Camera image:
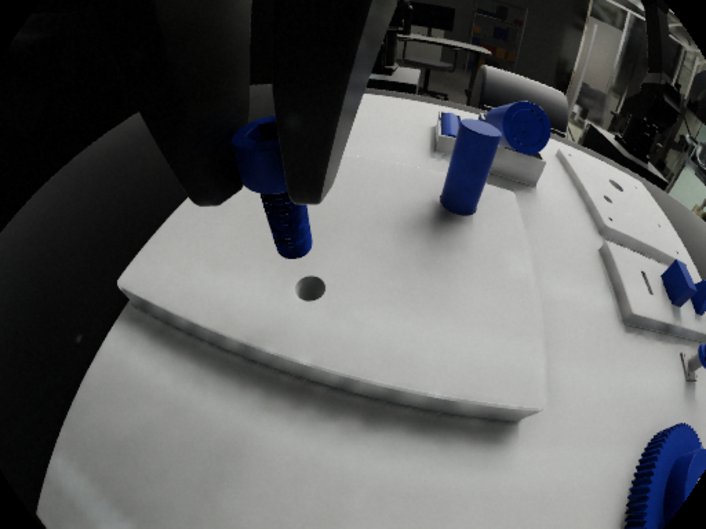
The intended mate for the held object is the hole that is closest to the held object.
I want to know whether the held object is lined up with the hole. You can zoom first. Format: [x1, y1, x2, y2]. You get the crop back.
[180, 100, 460, 380]
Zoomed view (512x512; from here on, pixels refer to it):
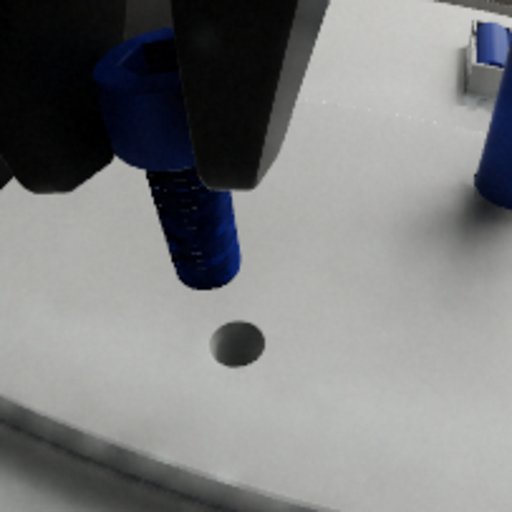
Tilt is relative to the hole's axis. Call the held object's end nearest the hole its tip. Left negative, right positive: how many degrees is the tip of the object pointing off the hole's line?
2°
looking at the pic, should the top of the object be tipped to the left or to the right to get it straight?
right
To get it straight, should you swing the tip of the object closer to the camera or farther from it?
closer
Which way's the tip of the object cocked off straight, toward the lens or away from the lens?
Away
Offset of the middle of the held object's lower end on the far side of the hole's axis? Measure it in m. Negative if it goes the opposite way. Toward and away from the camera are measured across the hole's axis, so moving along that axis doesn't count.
-0.0049
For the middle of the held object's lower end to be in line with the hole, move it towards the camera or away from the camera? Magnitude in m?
0.0049 m away
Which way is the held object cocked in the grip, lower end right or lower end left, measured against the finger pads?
left
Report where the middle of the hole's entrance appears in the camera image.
x=236, y=343
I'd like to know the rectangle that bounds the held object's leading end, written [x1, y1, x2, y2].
[176, 241, 241, 293]
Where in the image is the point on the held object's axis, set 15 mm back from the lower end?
x=187, y=171
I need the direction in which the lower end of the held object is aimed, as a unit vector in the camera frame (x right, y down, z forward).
[-0.01, 0.58, 0.82]
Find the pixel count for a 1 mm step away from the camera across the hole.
5.0
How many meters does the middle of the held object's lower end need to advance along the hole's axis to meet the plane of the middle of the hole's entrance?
0.0237 m
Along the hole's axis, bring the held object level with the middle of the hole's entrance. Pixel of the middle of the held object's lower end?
x=229, y=370
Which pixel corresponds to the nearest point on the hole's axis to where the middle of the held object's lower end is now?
x=219, y=236
